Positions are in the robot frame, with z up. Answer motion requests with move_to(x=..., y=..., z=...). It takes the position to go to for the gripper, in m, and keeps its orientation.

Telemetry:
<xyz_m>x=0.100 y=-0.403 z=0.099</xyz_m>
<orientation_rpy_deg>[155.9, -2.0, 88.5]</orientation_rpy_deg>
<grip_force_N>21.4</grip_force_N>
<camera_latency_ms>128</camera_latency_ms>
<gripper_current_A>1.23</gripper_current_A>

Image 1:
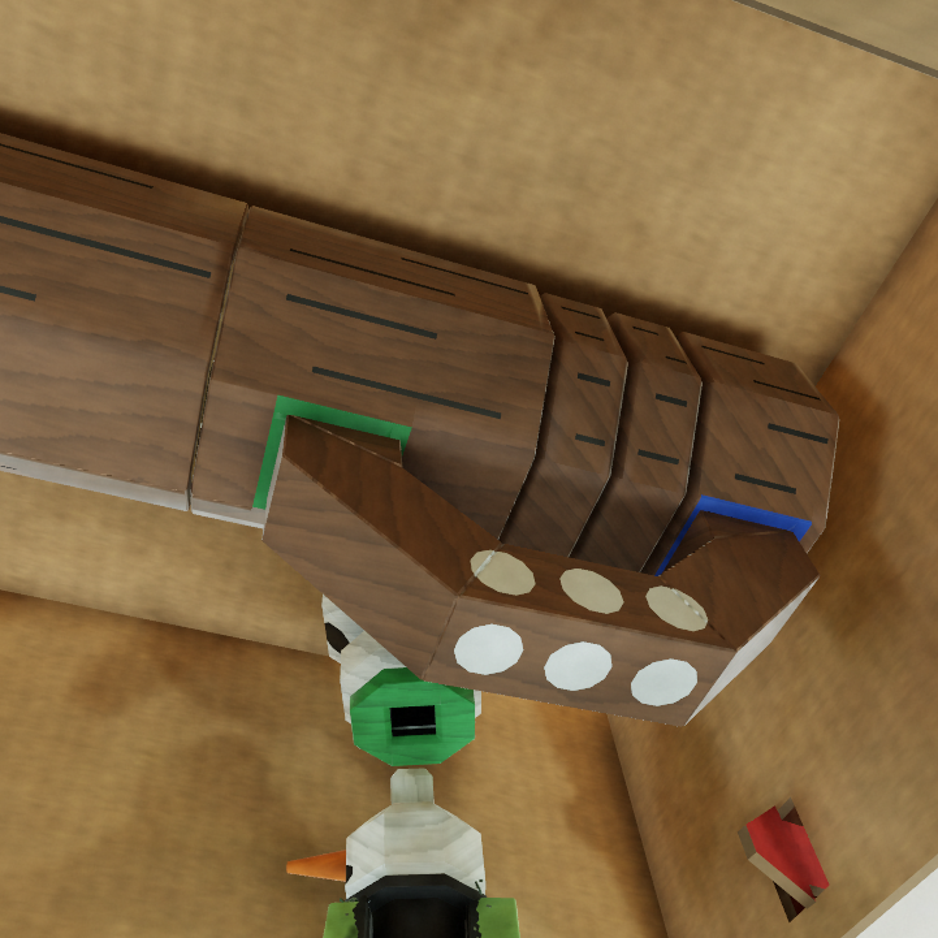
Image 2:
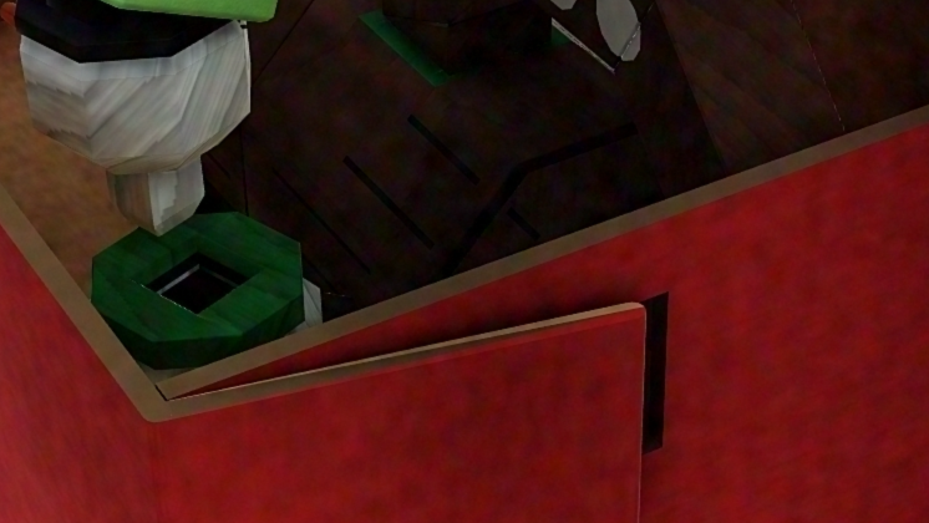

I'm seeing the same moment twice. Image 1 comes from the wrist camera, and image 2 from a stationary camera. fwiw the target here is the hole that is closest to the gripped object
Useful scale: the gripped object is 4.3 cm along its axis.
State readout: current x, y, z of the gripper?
x=0.100 y=-0.403 z=0.099
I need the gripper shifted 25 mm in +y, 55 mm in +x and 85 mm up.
move_to(x=0.155, y=-0.378, z=0.184)
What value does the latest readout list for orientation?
[155.9, -2.0, 88.5]
